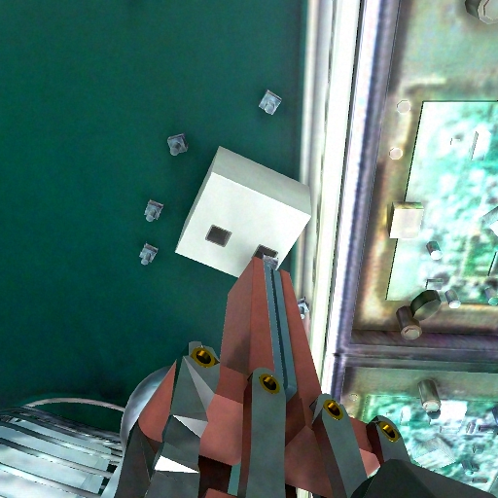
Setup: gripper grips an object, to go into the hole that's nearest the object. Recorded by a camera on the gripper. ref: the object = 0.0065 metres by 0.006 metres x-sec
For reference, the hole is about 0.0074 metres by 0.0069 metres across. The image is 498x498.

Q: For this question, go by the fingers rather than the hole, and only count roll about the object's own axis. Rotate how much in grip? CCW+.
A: -11°
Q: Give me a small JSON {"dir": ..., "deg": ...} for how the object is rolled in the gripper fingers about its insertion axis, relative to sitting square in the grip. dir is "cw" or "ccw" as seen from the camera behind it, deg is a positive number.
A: {"dir": "ccw", "deg": 11}
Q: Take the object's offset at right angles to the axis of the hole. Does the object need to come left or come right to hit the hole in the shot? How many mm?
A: Left, 1.6 mm
